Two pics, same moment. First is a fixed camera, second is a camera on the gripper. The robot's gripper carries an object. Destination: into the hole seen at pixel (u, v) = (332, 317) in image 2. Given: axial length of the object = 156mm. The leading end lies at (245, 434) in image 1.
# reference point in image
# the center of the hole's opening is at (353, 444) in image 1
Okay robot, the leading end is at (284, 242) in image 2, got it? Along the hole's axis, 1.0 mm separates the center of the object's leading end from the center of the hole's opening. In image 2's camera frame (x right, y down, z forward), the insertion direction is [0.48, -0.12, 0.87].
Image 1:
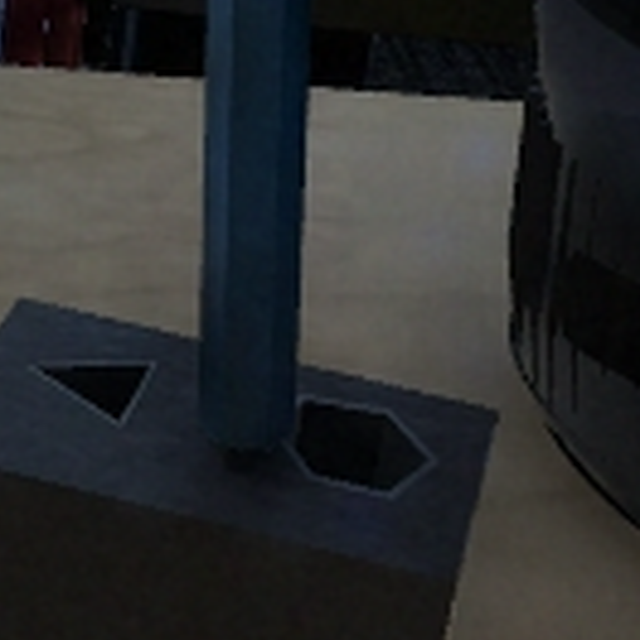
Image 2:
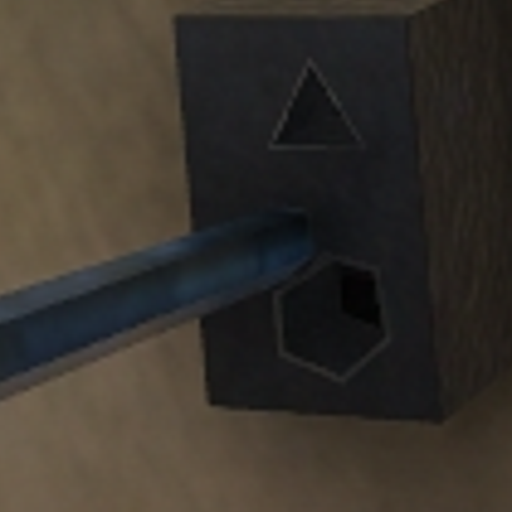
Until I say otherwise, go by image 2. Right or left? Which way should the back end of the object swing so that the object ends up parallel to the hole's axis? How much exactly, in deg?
Left, 7°
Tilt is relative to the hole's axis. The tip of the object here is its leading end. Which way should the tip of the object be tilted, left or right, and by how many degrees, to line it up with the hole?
Right, 7 degrees
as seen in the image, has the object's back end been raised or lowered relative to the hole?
it's been raised.
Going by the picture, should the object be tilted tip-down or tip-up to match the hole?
tip-up
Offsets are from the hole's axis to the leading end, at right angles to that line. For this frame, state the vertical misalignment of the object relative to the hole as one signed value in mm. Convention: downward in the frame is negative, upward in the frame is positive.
+7.0 mm
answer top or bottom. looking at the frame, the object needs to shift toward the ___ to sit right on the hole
bottom
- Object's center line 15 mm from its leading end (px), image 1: (252, 236)
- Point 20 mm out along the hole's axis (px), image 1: (399, 202)
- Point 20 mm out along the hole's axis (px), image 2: (240, 380)
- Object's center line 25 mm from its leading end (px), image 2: (199, 274)
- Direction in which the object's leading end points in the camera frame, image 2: [0.37, 0.04, 0.93]
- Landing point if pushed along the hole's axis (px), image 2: (288, 239)
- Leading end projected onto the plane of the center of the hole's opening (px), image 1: (243, 446)
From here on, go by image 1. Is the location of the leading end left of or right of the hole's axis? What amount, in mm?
Left, 7.8 mm
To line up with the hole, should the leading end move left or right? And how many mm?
Right, 7.8 mm
